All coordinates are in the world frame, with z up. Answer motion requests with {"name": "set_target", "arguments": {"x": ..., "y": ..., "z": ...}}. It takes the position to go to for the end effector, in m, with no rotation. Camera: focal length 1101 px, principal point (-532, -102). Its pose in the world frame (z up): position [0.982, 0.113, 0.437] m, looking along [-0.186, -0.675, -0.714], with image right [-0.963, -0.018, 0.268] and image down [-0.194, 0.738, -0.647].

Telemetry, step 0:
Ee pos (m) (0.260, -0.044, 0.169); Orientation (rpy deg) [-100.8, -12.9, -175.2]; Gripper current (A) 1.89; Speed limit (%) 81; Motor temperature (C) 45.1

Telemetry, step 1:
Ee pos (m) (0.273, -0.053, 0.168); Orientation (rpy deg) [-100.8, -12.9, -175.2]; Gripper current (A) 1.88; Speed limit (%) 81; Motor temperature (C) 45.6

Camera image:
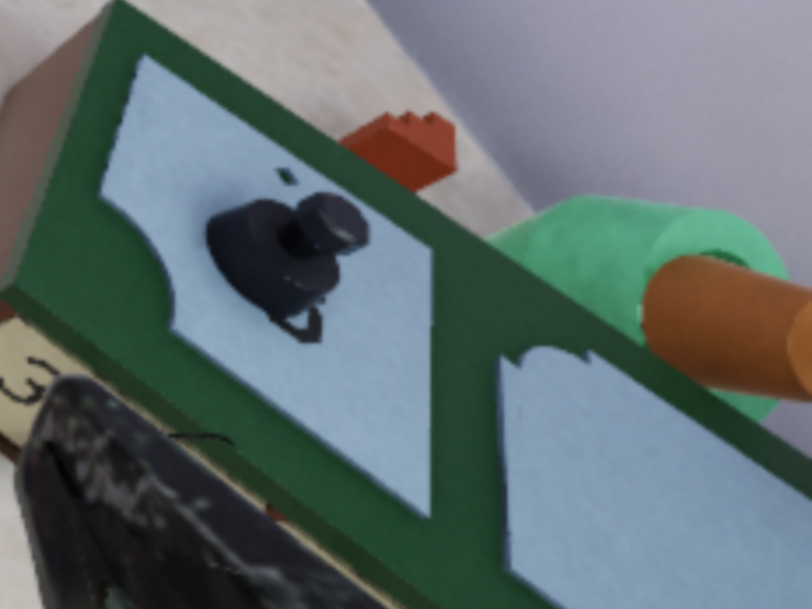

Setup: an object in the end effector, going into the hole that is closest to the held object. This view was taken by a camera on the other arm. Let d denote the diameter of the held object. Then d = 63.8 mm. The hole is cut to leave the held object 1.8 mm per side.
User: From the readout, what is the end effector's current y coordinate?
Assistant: -0.053
